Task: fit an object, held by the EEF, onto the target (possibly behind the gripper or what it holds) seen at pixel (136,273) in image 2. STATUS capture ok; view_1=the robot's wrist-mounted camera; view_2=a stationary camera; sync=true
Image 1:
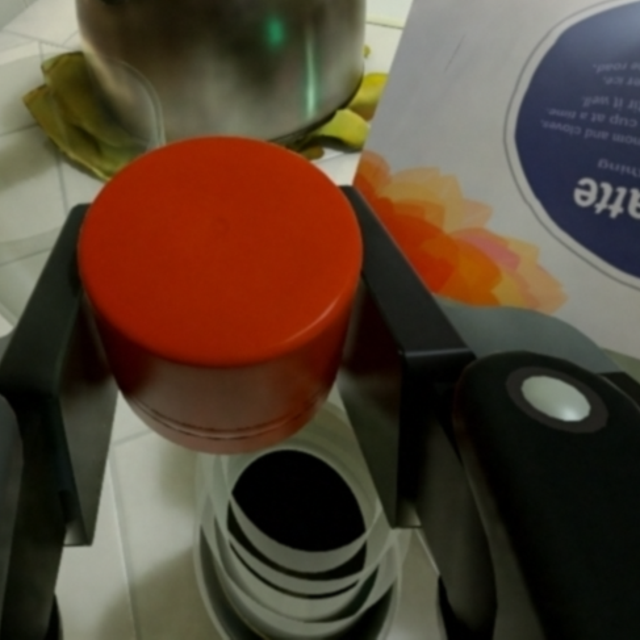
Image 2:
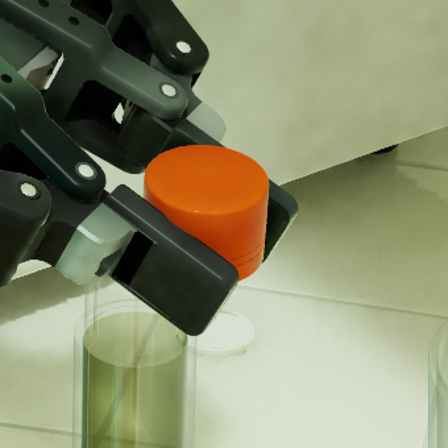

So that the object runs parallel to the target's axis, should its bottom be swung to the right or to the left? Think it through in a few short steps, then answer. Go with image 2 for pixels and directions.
Bottom at (201, 251)
20 mm back along its center line: (206, 185)
If it were straight, that would be at (203, 182)
The difference has a component of 2.9 px to the right
At about 4.02 px/mm, that's 2.9 / 4.02 = 0.7 mm
Its back end leans asin(0.7 / 20) = 2° that way, so its bottom points to the left
Answer: right
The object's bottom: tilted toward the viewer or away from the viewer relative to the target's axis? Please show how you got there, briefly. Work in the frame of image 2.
If it were straight, the object would be seen about 60° from end-on
It's seen about 55° from end-on
Its back end leans 60 - 55 = 5° toward the viewer, so its bottom points away from the viewer
Answer: away
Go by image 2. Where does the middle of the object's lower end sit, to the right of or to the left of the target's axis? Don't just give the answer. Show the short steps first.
Bottom at (201, 251), target at (136, 273)
Gap along the axis ≈ 6.0 mm
Pushed straight on, it lands at (200, 271)
Its miss has a component of 63.6 px to the right
Scale that way ≈ 3.95 px/mm
Offset = 63.6 / 3.95 = 16.1 mm
Answer: right
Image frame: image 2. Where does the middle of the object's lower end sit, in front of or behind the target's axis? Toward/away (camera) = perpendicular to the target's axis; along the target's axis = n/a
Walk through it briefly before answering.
Image 2: bottom at (201, 251), target at (136, 273)
Image 1: bottom at (222, 328), target at (302, 447)
Let g be the gap along the axis, d the offset away from image 2's camera, and s the offset to the right in image 2
s ≈ 16.1 mm
In image 2 it looks 5.9 mm out along the axis: 0.86 g + 0.51 d - 0.01 s = 5.9
In image 1 it looks 11.8 mm out along the axis: 0.25 g - 0.66 d + 0.71 s = 11.8
Solving: g = 6.0 mm, d = 1.7 mm
Answer: behind
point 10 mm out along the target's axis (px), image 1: (305, 423)
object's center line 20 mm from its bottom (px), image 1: (217, 239)
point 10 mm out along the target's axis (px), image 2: (137, 239)
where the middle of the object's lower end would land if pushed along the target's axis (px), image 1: (225, 346)
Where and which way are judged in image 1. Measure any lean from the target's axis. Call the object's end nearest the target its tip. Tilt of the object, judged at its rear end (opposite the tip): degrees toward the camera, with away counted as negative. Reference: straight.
-4°
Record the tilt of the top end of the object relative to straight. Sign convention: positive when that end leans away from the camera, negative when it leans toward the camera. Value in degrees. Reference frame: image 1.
4°
